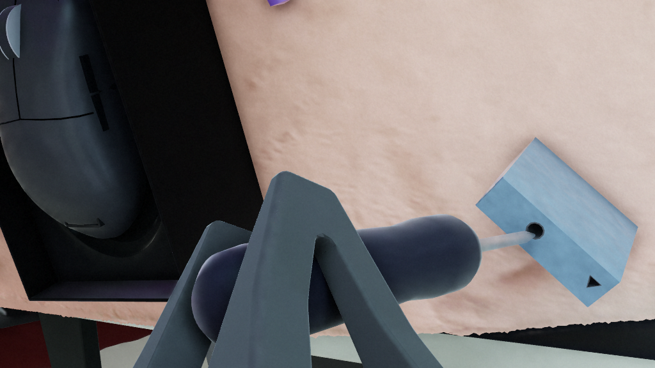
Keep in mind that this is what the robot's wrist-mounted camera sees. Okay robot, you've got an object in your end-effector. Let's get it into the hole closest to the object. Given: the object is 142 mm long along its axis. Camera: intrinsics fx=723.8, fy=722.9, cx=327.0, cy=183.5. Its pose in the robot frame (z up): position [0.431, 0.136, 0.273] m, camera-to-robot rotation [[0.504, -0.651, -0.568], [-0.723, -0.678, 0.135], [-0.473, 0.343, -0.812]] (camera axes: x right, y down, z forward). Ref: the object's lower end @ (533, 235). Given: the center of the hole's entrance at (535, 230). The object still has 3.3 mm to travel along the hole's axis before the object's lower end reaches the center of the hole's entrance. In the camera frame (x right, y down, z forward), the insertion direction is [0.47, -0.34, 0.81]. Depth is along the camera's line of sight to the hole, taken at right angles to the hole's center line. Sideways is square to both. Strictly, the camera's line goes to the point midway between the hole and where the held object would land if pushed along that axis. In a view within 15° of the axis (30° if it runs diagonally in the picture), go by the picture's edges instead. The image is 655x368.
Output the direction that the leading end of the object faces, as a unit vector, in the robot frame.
[-0.10, -0.33, -0.94]
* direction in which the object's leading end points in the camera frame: [0.63, -0.03, 0.78]
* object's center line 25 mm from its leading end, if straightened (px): (513, 268)

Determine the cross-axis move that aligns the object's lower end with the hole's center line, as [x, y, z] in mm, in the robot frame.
[-0.1, 0.3, 0.0]

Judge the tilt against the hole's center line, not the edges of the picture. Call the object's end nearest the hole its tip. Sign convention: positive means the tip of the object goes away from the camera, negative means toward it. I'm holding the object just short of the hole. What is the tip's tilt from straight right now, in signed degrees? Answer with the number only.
10.9

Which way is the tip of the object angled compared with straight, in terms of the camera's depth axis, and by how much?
Away from the camera, 10.9°

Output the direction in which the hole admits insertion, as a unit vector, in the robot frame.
[0.00, 0.00, -1.00]

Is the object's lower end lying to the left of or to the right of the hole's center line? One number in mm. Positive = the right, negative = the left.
0
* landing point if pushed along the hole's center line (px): (536, 231)

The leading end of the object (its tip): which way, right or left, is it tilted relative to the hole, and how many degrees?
Right, 16.9°

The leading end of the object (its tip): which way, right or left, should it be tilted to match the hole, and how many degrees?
Left, 16.9°
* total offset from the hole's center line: 0 mm
